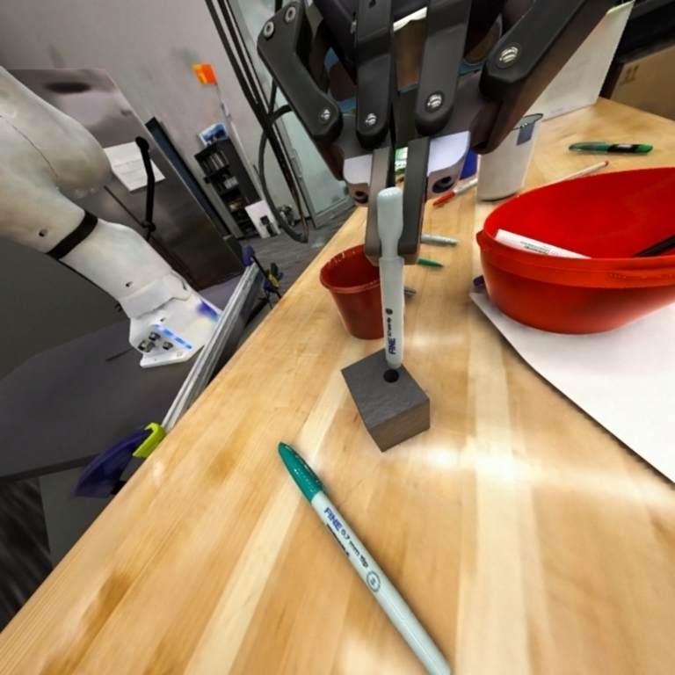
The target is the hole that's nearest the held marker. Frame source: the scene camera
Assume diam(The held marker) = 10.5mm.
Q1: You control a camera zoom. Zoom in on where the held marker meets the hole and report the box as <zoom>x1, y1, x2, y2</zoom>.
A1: <zoom>330, 320, 430, 420</zoom>
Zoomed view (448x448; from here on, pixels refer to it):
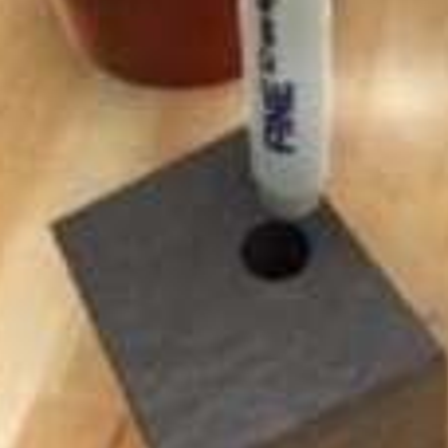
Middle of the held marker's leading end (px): x=291, y=221
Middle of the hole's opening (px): x=275, y=250
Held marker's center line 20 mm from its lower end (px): x=288, y=144
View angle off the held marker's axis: 32.5 deg
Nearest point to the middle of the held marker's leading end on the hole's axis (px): x=274, y=245
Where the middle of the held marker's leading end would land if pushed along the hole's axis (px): x=292, y=226
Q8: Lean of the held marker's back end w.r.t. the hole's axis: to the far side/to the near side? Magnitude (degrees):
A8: 1.4 deg to the near side
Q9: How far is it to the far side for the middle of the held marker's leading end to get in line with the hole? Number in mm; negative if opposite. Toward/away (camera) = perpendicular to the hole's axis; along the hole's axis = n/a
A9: -4
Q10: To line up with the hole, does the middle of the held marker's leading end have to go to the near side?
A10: Yes
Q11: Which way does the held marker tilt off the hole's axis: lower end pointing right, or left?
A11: Left
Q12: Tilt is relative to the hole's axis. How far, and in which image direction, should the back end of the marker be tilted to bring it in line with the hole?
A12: 5.9° to the left
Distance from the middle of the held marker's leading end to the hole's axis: 5 mm
